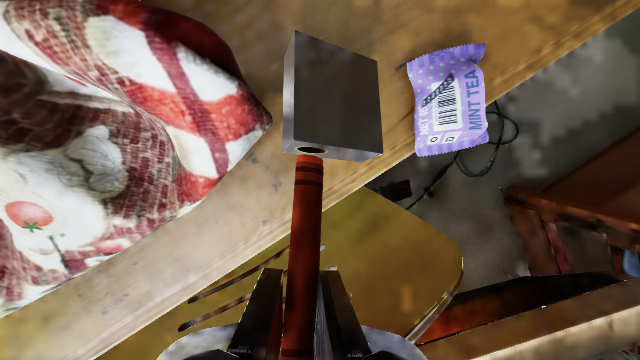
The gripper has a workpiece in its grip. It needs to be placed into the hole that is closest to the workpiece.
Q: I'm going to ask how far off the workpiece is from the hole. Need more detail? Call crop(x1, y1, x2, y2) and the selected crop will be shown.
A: crop(220, 90, 370, 240)
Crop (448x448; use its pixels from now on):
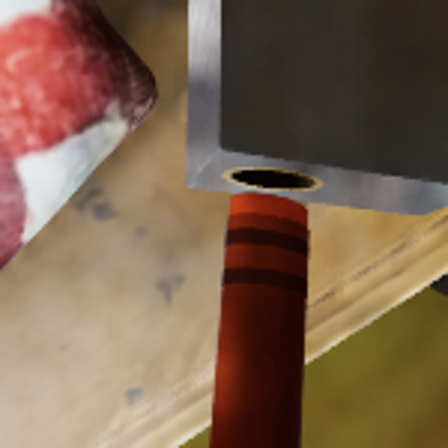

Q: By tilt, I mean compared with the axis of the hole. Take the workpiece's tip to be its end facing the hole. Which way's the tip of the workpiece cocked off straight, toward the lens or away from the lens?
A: Away

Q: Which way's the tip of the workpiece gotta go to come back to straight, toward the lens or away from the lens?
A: Toward

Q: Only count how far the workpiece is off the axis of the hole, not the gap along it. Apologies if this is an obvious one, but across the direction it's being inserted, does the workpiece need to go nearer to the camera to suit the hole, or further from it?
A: further

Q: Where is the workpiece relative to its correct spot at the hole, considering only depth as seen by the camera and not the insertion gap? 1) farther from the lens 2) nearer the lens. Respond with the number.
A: 2

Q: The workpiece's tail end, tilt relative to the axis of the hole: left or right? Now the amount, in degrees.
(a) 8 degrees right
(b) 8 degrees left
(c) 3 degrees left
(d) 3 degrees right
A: c

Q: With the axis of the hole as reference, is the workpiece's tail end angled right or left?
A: left
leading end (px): (270, 202)
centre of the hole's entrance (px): (274, 180)
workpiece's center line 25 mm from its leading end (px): (259, 388)
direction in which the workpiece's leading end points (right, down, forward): [0.04, -0.96, 0.27]
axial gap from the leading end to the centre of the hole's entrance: 4.2 mm
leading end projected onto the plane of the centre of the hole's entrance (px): (270, 172)
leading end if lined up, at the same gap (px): (274, 208)
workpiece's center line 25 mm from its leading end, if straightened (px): (271, 389)
